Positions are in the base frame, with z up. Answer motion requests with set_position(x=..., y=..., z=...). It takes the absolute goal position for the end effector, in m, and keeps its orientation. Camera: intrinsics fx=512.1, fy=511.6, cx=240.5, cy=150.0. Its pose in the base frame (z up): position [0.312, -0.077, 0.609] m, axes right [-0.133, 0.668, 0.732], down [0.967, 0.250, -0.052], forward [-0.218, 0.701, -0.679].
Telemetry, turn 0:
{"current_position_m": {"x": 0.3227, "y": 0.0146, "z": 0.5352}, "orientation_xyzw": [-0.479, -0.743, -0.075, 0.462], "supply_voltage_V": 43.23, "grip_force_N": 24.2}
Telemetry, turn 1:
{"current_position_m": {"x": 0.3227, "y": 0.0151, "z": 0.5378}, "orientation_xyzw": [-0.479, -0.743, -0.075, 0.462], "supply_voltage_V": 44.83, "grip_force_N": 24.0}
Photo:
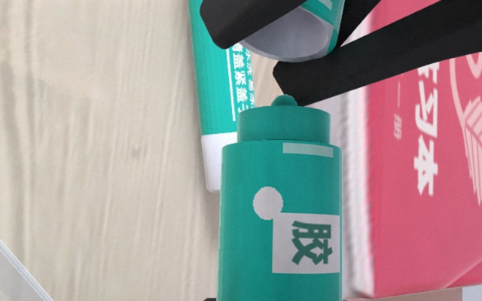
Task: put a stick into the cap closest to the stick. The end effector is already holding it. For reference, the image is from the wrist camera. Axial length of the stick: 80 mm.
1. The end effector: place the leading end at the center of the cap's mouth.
set_position(x=0.3074, y=0.0151, z=0.5347)
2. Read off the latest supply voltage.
44.83 V
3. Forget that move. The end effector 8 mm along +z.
set_position(x=0.3227, y=0.0151, z=0.5458)
